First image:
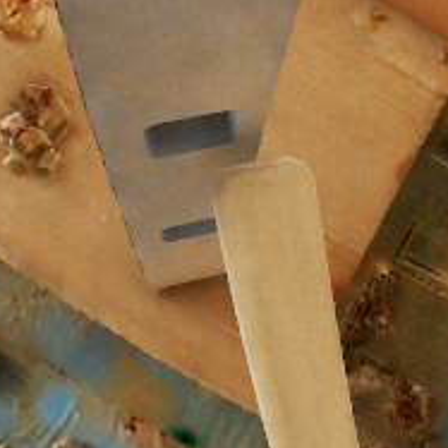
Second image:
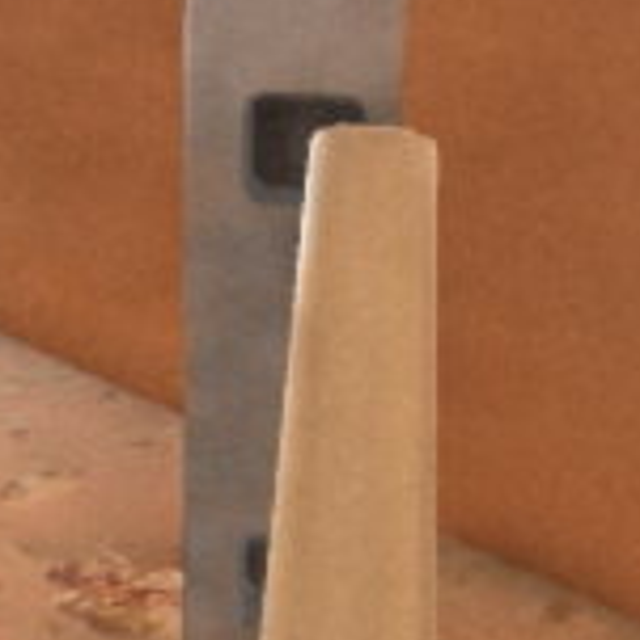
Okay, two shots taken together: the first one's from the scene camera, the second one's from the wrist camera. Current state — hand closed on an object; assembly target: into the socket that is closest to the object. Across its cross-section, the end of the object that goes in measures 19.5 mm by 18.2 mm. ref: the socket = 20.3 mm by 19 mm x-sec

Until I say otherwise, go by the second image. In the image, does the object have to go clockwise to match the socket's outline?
No.

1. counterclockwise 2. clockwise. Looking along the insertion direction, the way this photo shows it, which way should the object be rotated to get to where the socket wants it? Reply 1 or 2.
1

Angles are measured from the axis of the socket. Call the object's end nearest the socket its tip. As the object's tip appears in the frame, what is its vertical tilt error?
Tip tilted up

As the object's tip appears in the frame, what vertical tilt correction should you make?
Tip tilted down

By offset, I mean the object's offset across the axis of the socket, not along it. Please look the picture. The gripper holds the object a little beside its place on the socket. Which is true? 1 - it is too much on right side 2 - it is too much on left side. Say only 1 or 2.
1

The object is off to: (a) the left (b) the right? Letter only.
b
